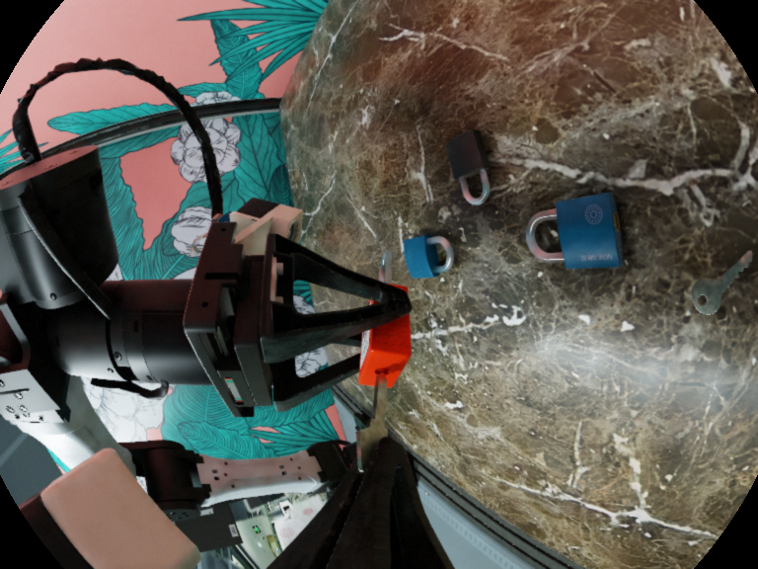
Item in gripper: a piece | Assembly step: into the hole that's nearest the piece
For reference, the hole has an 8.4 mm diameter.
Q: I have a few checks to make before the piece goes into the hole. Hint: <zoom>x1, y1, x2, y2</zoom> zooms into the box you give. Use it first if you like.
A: <zoom>330, 350, 430, 450</zoom>
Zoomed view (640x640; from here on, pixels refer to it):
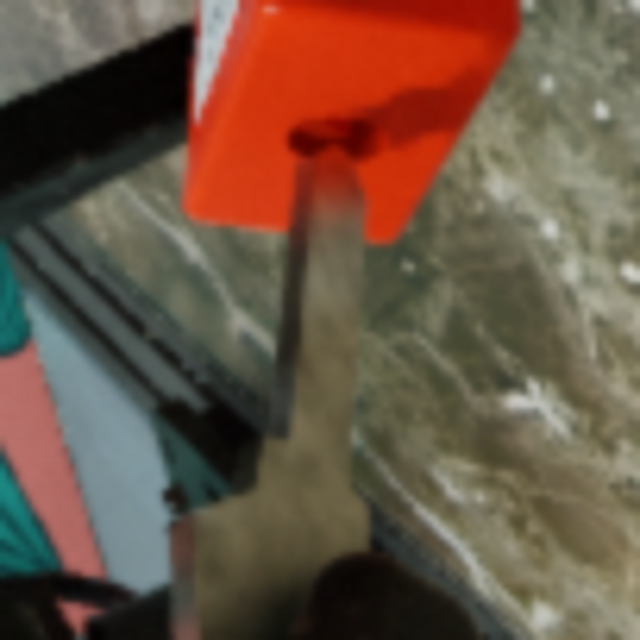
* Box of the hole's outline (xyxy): [285, 116, 388, 164]
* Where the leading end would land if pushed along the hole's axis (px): (334, 138)
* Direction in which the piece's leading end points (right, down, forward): [0.07, -0.56, 0.82]
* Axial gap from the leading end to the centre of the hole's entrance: 1.6 mm
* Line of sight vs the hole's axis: 62 degrees
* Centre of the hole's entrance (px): (337, 140)
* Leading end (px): (334, 155)

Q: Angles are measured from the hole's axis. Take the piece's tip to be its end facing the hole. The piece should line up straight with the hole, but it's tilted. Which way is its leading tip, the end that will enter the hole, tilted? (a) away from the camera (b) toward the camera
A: a
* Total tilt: 11 degrees
